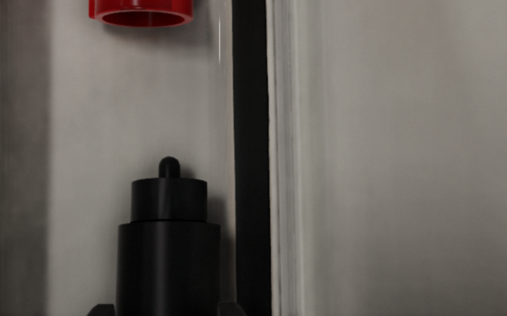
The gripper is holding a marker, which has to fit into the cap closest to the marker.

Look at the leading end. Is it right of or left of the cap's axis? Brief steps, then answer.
Leading end at (169, 156), cap at (143, 19)
Gap along the axis ≈ 24.9 mm
Pushed straight in, it lands at (170, 21)
Its miss has a component of 26.5 px right
Scale that way ≈ 5.44 px/mm
Offset = 26.5 / 5.44 = 4.9 mm
Answer: Right
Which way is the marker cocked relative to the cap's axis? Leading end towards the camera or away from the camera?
Away
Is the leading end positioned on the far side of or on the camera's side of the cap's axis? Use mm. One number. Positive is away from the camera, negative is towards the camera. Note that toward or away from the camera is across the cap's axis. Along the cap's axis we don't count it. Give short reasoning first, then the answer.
Leading end at (169, 156), cap at (143, 19)
Gap along the axis ≈ 24.9 mm
Pushed straight in, it lands at (170, 21)
Its miss has a component of 2.1 px away from the camera
Scale that way ≈ 1.01 px/mm
Offset = 2.1 / 1.01 = 2.1 mm
Answer: 2.1
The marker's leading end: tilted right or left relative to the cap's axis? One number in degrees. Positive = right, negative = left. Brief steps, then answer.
Leading end at (169, 156)
20 mm back along its center line: (168, 270)
If it were straight, that would be at (168, 268)
The difference has a component of 0.9 px left
At about 5.69 px/mm, that's 0.9 / 5.69 = 0.2 mm
Its tail end leans asin(0.2 / 20) = 1° that way, so its leading end points right
Answer: 1
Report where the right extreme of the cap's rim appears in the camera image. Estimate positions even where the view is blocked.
(185, 20)
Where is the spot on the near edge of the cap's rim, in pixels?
(142, 11)
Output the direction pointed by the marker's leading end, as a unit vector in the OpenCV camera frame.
[-0.01, -0.95, 0.31]
